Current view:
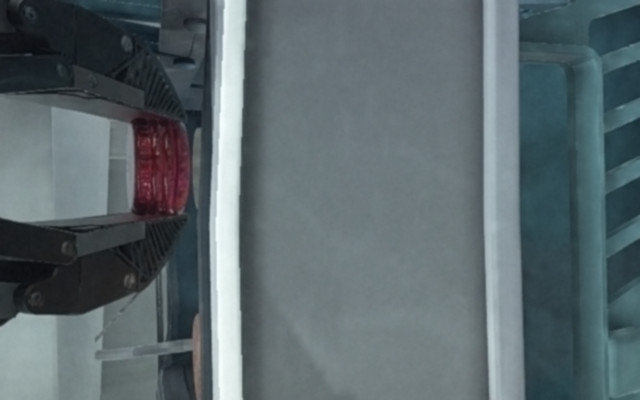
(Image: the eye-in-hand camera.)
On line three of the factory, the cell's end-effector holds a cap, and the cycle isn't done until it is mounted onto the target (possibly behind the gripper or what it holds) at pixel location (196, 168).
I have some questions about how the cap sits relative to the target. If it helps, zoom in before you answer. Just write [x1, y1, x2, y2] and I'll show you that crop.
[80, 80, 240, 240]
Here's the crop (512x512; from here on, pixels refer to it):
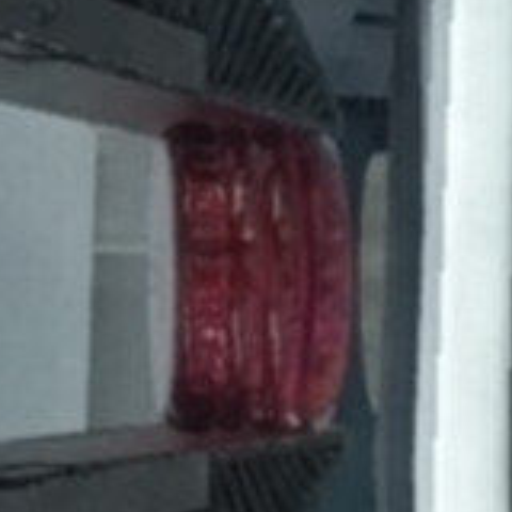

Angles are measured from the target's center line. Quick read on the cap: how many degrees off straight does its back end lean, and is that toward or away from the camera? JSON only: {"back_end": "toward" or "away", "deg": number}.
{"back_end": "toward", "deg": 7}

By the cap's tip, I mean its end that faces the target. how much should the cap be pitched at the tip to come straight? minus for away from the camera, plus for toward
+7°
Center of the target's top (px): (373, 284)

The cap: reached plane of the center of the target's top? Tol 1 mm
No
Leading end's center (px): (323, 282)
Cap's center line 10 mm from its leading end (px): (239, 280)

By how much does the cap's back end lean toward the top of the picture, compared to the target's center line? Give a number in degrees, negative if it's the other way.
1
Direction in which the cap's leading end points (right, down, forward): [0.87, -0.01, 0.49]
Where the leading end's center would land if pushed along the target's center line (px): (373, 282)

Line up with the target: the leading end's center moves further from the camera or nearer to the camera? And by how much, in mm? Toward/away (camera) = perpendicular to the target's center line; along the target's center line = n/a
Can't tell exactly from this view: probably between 3.0 mm nearer and 12.0 mm further. I'd look again from closer, or from another side.
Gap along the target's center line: 6.2 mm
